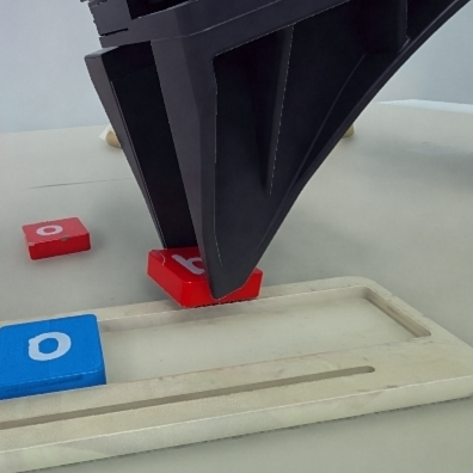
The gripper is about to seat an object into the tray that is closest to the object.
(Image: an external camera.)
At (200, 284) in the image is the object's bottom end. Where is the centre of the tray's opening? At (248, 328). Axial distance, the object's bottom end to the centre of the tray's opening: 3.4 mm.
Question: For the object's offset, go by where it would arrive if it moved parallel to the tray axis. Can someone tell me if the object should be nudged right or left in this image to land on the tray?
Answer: It should be nudged right.

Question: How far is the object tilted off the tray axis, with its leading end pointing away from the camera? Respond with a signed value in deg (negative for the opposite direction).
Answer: -4

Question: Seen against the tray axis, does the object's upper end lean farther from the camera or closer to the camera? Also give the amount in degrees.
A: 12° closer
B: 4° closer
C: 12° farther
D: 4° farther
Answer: D

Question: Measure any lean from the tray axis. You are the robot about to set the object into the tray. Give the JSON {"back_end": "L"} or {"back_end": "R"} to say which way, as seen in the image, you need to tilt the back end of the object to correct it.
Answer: {"back_end": "L"}

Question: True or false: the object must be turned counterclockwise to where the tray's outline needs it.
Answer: False

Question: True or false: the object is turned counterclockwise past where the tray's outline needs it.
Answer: True

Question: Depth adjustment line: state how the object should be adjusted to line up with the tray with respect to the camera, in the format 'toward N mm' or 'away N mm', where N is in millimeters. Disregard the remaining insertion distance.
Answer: toward 23.6 mm

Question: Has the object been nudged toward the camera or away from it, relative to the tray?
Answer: Away from it

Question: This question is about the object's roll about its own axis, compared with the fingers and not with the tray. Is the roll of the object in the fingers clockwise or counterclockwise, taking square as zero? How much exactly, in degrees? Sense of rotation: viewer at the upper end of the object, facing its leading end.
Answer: Counterclockwise, 1°

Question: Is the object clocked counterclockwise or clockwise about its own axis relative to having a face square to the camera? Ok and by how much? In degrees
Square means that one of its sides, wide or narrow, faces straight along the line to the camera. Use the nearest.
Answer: Counterclockwise, 33°

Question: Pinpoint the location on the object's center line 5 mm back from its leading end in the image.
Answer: (202, 271)

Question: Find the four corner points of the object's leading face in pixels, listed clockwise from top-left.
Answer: (144, 272), (214, 264), (262, 296), (183, 308)

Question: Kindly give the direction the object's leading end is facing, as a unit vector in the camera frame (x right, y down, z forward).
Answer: [-0.05, 0.91, 0.41]

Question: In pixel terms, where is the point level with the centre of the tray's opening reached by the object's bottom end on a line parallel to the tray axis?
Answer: (200, 292)

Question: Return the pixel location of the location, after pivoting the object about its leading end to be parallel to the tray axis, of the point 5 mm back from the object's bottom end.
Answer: (200, 272)

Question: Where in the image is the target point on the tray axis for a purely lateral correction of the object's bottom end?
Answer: (248, 319)

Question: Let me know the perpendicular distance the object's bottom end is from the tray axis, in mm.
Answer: 28.7 mm

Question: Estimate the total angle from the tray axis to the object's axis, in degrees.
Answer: 7°
